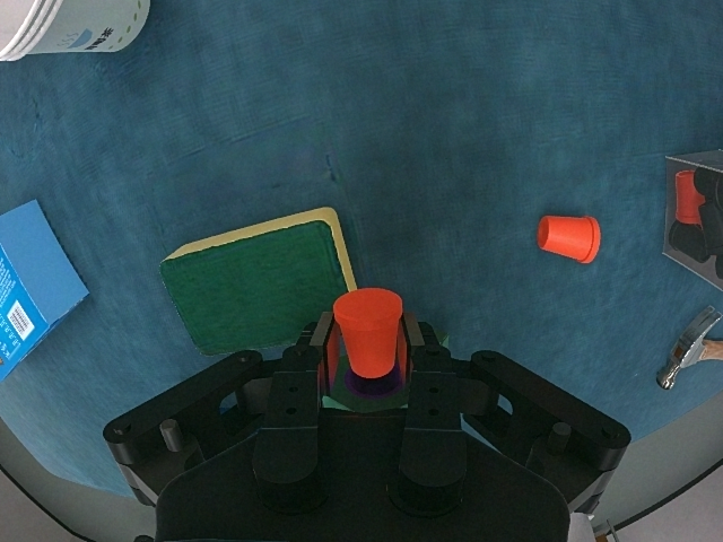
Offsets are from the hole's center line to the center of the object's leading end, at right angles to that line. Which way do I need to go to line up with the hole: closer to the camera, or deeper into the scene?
Deeper into the scene.
